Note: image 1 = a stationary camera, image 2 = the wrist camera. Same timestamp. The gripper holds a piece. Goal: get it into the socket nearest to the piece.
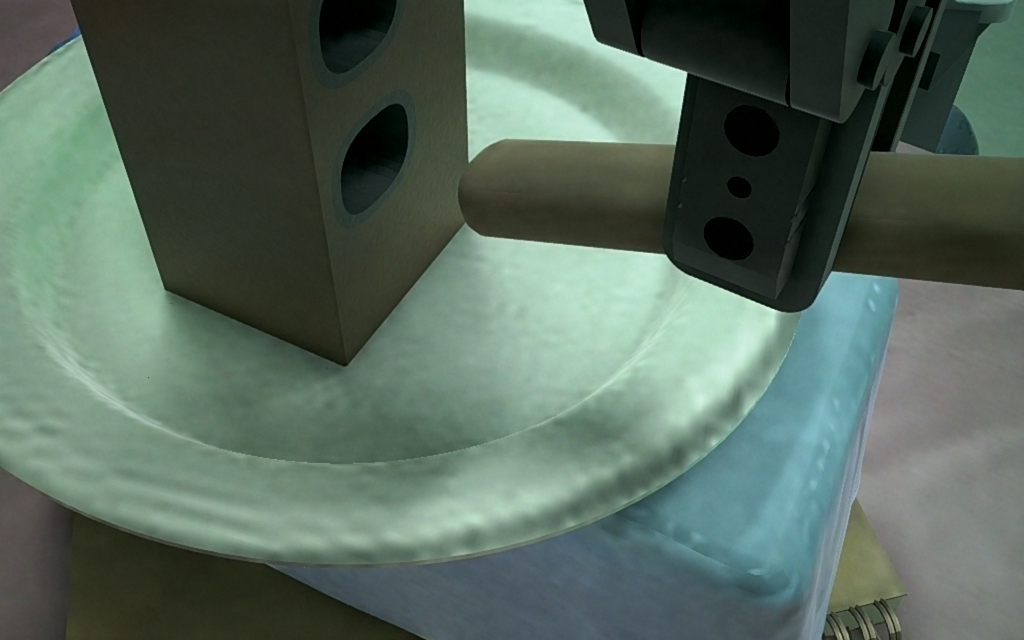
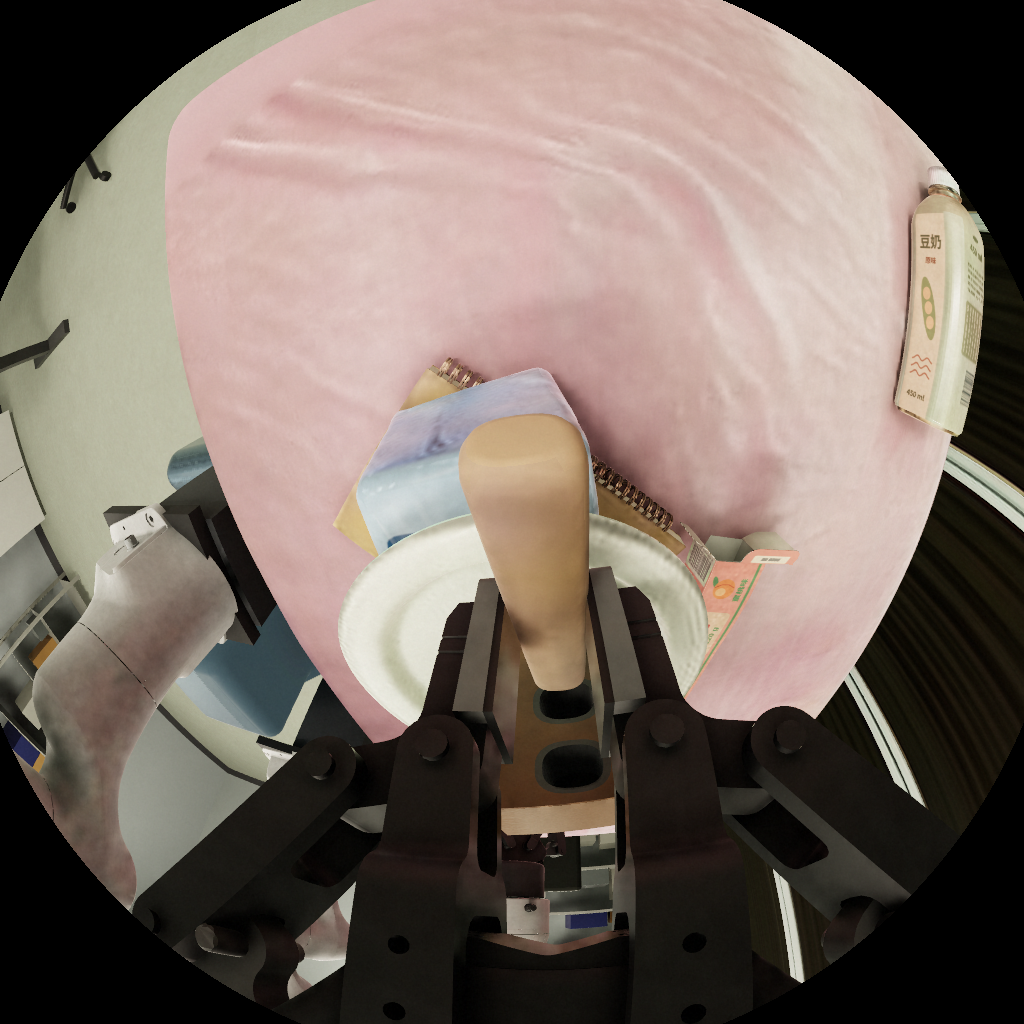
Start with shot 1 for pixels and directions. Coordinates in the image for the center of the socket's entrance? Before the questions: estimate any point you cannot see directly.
(376, 159)
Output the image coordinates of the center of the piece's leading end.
(487, 186)
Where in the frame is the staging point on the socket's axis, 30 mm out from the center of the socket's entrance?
(529, 213)
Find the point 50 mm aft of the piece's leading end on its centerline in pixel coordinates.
(772, 205)
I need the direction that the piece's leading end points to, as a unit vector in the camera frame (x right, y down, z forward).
[-0.81, -0.12, 0.57]
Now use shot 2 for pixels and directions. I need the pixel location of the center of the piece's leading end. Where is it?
(559, 673)
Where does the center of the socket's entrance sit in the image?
(566, 700)
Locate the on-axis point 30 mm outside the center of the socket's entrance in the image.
(557, 655)
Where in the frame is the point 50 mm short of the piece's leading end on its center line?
(549, 614)
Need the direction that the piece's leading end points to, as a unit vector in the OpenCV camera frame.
[0.15, 0.65, 0.74]
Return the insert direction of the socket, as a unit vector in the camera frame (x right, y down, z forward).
[0.21, 0.86, 0.47]
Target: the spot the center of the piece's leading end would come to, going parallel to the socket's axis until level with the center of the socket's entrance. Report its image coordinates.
(565, 705)
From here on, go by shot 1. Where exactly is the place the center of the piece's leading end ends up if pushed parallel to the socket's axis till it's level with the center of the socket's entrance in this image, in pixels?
(376, 147)
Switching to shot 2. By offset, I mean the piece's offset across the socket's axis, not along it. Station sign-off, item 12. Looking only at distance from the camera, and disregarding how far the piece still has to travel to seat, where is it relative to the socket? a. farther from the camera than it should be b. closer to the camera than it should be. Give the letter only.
b
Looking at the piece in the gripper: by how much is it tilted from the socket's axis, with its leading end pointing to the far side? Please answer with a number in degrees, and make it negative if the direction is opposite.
20
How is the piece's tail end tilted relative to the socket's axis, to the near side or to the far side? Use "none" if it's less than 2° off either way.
near side
